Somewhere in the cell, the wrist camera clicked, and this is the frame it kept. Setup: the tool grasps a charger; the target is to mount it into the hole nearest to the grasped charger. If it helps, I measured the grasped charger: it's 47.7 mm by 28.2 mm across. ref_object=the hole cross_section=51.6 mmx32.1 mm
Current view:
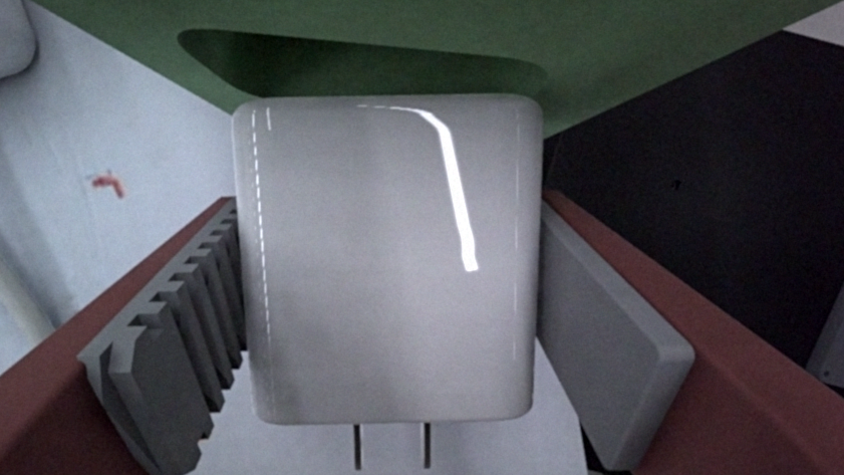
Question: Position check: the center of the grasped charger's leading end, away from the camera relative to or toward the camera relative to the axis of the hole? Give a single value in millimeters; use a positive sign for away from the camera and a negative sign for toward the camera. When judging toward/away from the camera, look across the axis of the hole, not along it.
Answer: 2.6

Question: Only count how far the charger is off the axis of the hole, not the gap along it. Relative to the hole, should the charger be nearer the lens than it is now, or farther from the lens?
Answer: Nearer
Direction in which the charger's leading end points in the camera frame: [-0.02, -0.99, -0.14]
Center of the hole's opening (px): x=368, y=85
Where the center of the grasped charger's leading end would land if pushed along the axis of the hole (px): x=388, y=92

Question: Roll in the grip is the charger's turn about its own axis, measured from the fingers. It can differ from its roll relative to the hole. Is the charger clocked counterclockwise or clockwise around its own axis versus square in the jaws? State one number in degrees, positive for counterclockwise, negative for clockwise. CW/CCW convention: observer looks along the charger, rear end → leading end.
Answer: 0

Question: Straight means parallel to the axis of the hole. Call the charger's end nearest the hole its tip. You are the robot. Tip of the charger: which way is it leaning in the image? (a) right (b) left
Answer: b
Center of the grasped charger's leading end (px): x=386, y=116

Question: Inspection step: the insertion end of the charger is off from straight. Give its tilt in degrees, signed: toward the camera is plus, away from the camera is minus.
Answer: -2°

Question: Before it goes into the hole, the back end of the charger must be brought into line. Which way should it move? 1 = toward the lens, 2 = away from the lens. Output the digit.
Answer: 2
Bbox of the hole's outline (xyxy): [178, 29, 548, 119]
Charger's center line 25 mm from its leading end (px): x=389, y=261
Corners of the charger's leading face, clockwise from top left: x=215, y=93, x=559, y=87, x=499, y=131, x=272, y=135

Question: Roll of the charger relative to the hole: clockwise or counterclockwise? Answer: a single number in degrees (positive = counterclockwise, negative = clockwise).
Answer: -1
